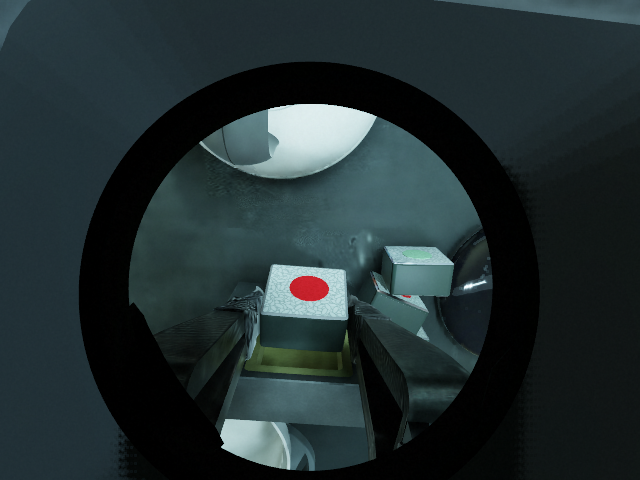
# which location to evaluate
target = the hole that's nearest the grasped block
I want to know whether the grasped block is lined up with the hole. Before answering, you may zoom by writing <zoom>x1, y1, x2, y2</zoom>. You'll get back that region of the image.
<zoom>200, 250, 380, 430</zoom>
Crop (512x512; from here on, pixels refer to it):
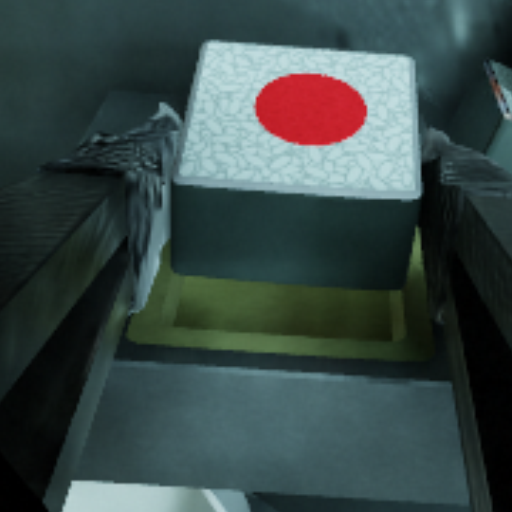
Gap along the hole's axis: 0.013 m
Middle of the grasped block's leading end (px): (295, 207)

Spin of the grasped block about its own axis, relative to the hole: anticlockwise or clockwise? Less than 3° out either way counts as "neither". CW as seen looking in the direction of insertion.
neither
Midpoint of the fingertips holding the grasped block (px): (299, 145)
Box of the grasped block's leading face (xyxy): [167, 131, 409, 299]
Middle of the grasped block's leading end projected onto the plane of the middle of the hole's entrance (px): (289, 271)
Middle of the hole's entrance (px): (289, 265)

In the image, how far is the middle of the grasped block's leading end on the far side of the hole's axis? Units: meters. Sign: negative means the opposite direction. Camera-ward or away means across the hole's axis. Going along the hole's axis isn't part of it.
-0.002

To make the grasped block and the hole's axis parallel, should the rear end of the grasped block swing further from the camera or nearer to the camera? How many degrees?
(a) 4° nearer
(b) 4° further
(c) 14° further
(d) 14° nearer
c

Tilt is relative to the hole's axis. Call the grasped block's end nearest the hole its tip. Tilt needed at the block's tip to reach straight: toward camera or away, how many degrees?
Toward, 14°

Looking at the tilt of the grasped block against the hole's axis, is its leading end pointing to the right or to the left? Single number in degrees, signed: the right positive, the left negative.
-1

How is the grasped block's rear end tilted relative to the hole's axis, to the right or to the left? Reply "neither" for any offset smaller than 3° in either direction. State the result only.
neither
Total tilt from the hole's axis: 14°
